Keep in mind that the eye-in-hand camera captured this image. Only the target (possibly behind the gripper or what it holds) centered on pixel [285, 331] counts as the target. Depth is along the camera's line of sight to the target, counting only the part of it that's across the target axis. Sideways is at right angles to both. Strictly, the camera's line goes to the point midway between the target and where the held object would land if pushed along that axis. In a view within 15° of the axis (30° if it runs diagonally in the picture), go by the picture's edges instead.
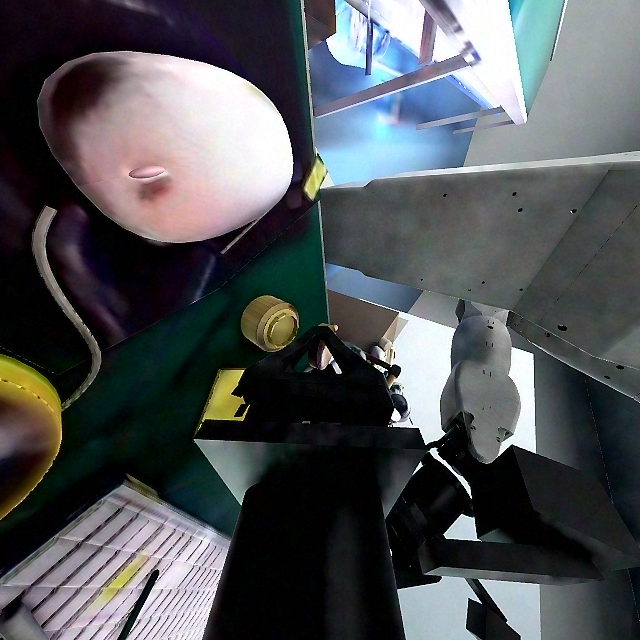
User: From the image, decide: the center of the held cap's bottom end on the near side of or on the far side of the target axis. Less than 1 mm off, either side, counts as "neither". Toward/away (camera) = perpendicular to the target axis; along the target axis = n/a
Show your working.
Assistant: Leading end at (318, 345), target at (285, 331)
Gap along the axis ≈ 30.7 mm
Pushed straight on, it lands at (295, 332)
Its miss has a component of 8.9 px to the far side
Scale that way ≈ 0.66 px/mm
Offset = 8.9 / 0.66 = 13.5 mm
Answer: far side
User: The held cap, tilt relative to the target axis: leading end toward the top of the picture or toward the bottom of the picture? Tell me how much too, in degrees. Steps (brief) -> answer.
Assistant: Leading end at (318, 345)
10 mm back along its center line: (329, 347)
If it were straight, that would be at (327, 349)
The difference has a component of 2.5 px toward the top of the picture
At about 1.15 px/mm, that's 2.5 / 1.15 = 2.2 mm
Its back end leans asin(2.2 / 10) = 13° that way, so its leading end points toward the bottom of the picture
Answer: down, 13°
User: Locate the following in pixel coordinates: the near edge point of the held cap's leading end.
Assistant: (310, 339)
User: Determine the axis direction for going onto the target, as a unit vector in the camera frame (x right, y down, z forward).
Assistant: [-0.76, -0.34, 0.54]
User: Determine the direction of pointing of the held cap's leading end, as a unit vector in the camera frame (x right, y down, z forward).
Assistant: [-0.89, -0.18, 0.42]
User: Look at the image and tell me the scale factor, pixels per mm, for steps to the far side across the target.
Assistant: 0.7
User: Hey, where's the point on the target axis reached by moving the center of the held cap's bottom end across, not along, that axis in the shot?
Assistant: (309, 345)
